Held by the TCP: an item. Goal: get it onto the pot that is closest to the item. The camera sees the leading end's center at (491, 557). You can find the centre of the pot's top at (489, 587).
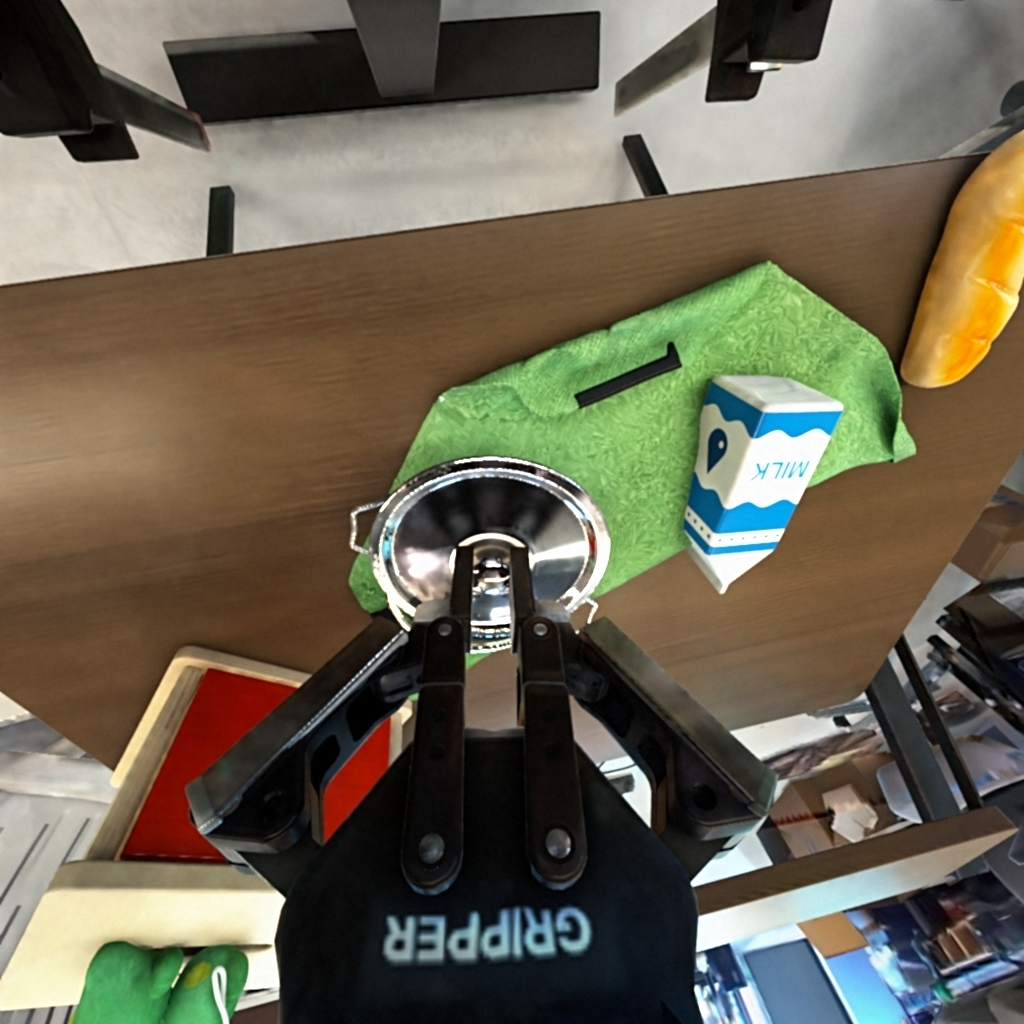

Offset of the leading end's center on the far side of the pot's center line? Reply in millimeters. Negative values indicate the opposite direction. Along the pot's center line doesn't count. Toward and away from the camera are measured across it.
-30
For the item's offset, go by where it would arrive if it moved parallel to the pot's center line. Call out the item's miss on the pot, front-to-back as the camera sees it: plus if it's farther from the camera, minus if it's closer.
-30 mm
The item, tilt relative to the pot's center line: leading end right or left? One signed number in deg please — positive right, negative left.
8
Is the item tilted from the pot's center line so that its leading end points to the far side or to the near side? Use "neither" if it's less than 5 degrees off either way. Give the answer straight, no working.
neither
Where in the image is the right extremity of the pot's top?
(587, 567)
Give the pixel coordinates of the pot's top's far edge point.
(502, 650)
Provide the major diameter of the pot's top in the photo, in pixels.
205 px
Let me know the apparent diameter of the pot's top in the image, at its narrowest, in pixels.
146 px
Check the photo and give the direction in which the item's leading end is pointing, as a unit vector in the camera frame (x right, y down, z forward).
[-0.04, -0.60, 0.80]
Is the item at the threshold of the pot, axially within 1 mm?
No
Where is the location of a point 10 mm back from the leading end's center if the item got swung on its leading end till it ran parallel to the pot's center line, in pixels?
(494, 573)
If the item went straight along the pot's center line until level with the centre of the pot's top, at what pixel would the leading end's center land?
(487, 538)
